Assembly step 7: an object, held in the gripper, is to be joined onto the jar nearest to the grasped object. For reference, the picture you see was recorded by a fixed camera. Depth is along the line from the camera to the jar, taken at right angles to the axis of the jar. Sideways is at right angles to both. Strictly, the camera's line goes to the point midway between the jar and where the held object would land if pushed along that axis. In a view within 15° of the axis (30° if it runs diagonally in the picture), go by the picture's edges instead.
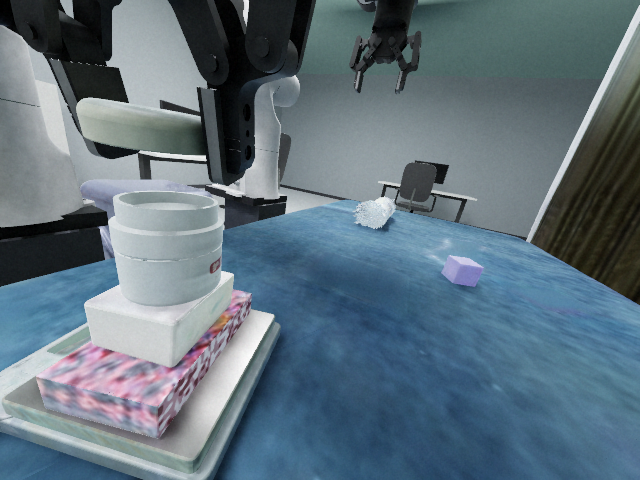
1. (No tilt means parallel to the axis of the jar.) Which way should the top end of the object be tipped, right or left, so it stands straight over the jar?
It should be tipped right.
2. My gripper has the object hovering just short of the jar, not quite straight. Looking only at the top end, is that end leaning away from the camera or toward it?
Toward the camera.
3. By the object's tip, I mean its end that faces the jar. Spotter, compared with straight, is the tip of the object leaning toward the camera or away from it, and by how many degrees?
Away from the camera, 6°
